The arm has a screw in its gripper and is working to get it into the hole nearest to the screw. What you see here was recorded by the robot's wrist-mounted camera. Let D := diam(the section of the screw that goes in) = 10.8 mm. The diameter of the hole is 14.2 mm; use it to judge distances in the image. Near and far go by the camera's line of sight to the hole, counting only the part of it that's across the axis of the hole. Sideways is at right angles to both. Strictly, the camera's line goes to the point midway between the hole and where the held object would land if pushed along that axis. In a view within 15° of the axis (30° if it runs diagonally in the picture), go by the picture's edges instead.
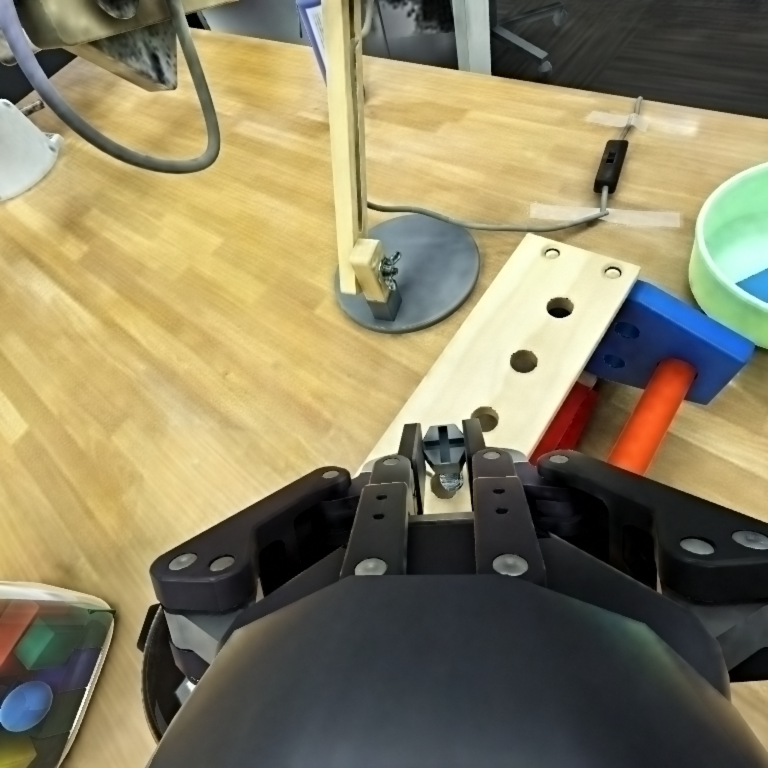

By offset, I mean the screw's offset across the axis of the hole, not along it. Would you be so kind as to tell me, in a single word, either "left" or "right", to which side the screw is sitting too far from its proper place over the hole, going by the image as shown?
right

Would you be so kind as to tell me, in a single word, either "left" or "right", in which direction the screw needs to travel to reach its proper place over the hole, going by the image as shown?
left

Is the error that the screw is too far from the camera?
No

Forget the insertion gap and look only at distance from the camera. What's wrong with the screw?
Too close to the camera.

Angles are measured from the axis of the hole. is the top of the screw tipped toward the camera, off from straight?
no

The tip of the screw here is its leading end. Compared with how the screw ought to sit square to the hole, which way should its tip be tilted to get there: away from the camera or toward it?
Away from the camera

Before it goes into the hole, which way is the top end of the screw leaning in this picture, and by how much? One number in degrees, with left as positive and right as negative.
-4°

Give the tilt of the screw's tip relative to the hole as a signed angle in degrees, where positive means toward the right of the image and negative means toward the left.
-4°

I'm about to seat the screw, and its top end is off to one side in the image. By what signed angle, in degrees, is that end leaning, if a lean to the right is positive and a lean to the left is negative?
4°
